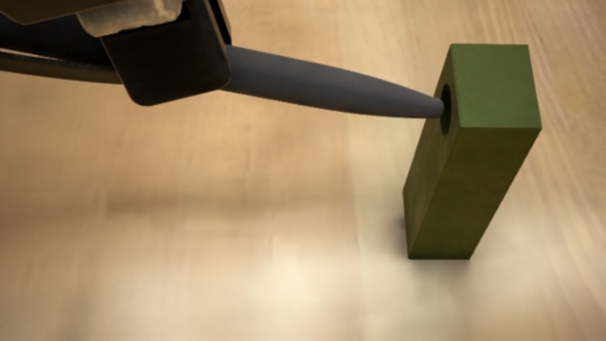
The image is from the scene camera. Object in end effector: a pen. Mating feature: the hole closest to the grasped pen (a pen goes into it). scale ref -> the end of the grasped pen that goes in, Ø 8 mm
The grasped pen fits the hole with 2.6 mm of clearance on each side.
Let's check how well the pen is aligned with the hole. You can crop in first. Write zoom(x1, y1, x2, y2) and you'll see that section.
zoom(310, 10, 490, 190)
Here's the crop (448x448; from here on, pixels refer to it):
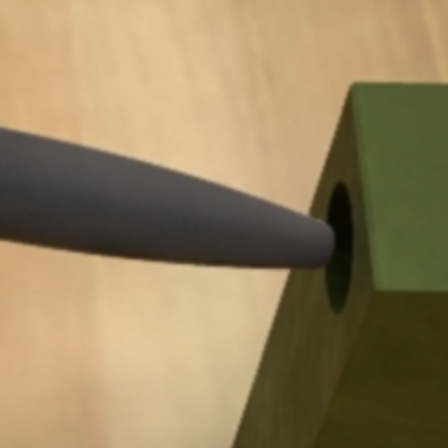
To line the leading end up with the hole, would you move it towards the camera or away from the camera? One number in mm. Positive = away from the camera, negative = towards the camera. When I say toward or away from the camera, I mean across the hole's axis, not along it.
8
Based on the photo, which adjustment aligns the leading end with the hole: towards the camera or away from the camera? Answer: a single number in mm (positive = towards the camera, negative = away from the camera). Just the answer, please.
-8
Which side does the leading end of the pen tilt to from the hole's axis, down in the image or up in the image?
down
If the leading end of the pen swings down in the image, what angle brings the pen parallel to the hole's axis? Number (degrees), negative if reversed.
-9
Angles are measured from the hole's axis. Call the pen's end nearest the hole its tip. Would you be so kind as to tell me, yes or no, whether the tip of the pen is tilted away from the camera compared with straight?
Yes
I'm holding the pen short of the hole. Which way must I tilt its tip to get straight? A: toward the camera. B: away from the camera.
A
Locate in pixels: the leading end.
(328, 247)
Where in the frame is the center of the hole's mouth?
(338, 247)
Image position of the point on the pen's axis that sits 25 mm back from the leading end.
(81, 201)
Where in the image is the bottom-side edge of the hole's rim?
(336, 314)
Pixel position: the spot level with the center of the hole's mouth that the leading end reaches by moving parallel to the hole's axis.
(356, 247)
